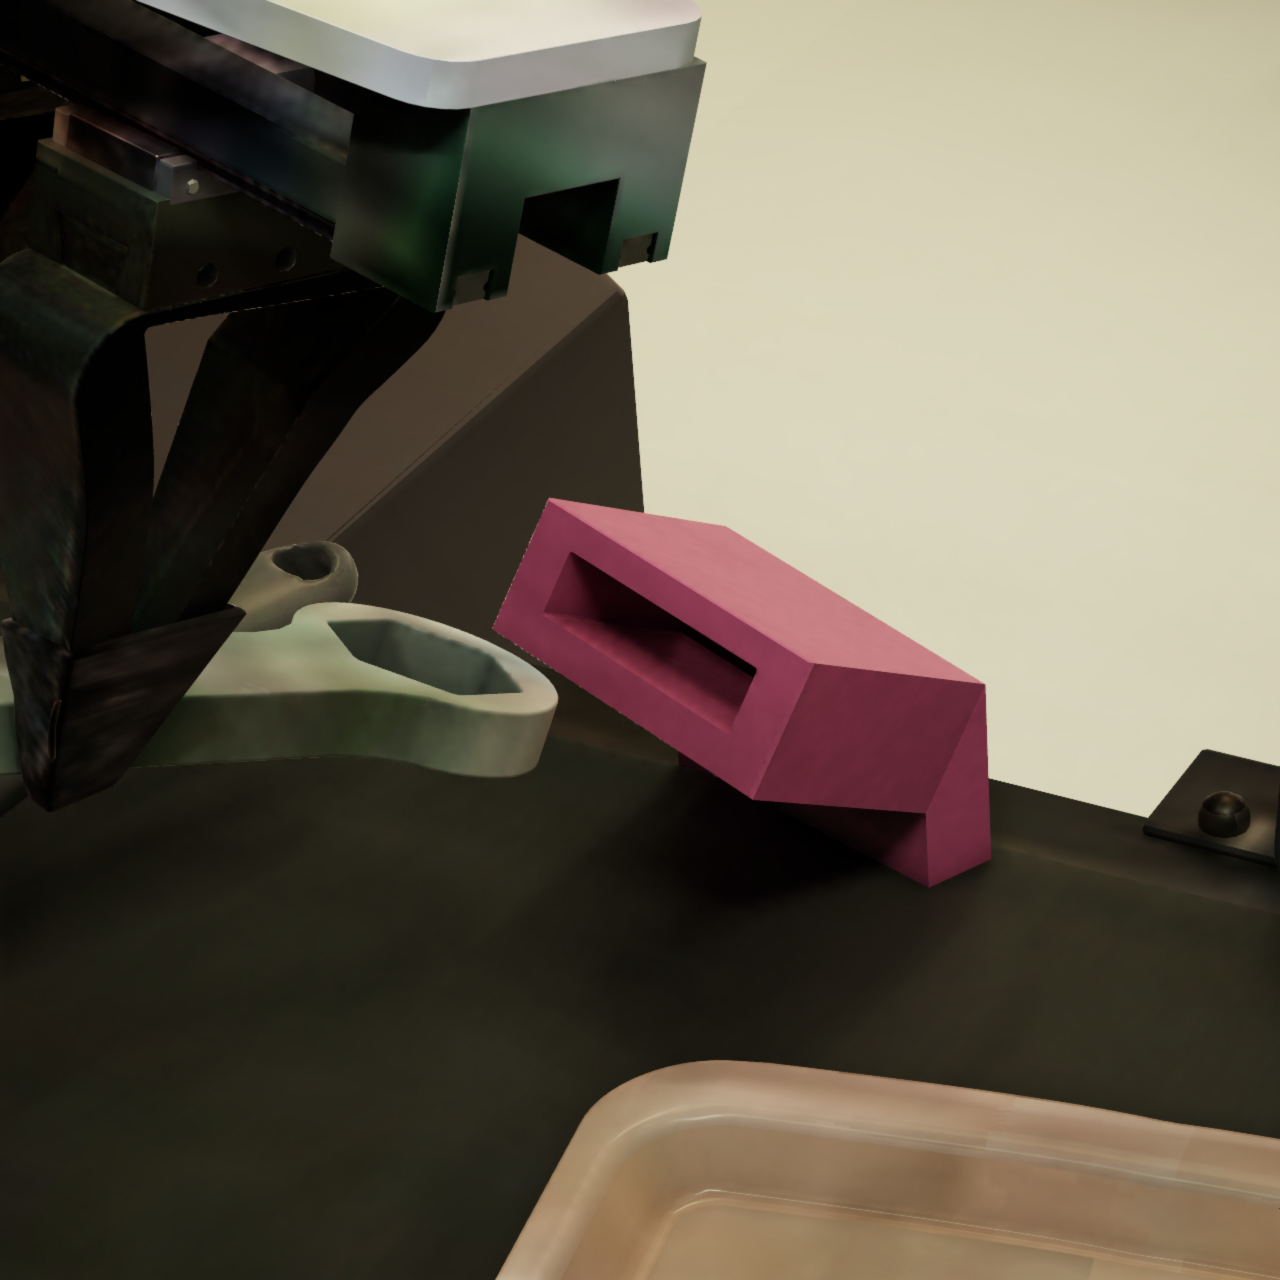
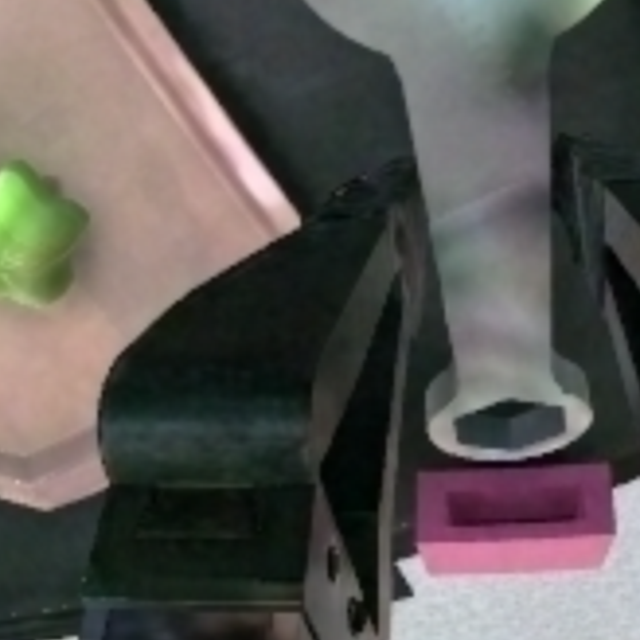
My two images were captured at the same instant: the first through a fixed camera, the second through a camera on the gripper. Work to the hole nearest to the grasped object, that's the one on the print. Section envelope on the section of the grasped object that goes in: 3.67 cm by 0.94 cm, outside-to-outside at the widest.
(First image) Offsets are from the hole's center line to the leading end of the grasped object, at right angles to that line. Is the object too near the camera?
No
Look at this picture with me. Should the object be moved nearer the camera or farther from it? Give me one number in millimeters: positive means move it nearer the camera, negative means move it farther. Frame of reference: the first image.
+2.5 mm
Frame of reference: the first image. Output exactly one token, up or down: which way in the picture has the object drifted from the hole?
down
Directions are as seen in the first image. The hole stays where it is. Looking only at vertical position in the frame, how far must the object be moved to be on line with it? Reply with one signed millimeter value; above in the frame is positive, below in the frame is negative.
+8.3 mm
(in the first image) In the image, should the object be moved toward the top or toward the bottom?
Top
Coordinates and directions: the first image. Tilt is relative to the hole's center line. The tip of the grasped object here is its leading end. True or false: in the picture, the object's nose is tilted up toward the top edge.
True
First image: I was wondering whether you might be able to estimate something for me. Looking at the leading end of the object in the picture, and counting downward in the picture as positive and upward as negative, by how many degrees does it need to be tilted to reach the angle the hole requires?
+5°
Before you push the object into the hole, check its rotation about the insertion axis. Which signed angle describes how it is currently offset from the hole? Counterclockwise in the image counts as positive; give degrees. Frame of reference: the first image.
+3°
